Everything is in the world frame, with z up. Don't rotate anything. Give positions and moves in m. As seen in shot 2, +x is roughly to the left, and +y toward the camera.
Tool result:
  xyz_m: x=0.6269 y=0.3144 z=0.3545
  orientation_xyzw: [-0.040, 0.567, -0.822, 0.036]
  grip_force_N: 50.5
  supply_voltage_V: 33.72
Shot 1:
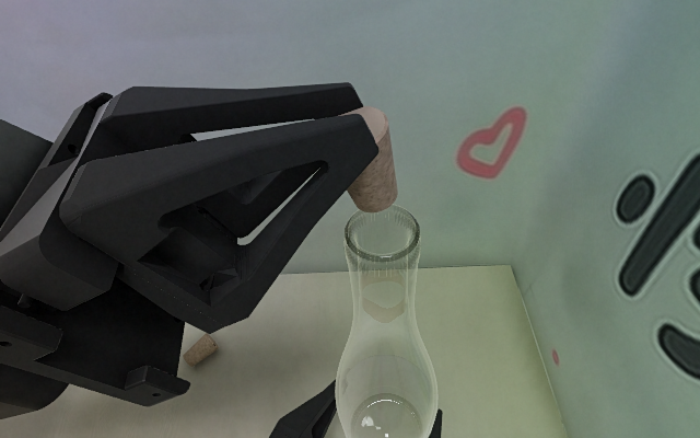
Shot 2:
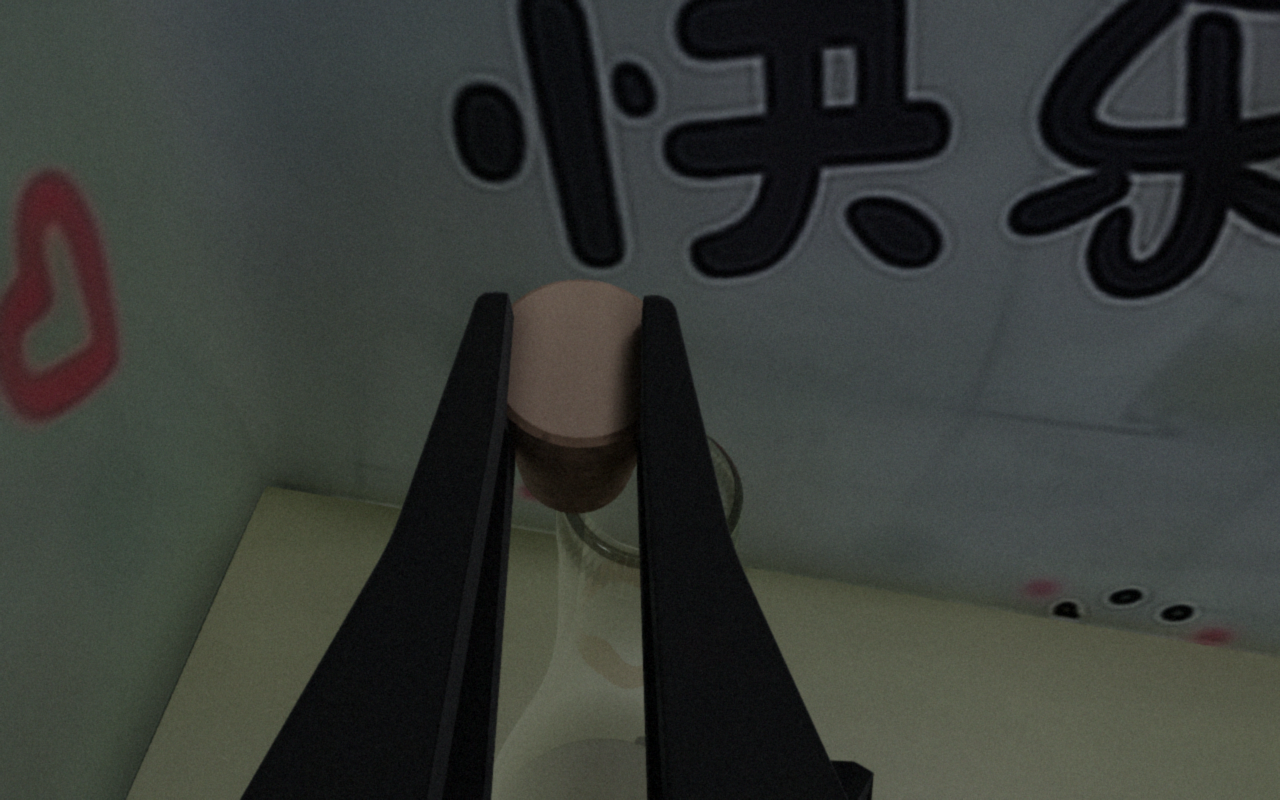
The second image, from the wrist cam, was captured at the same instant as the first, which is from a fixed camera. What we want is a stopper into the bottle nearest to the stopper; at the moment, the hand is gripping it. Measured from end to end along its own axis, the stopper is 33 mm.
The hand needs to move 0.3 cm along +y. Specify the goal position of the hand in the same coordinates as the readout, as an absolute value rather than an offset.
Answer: x=0.6269 y=0.3174 z=0.3545

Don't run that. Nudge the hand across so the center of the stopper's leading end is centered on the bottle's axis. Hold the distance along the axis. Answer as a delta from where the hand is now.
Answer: x=-0.0117 y=-0.0009 z=0.0000

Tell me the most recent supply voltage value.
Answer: 33.72 V
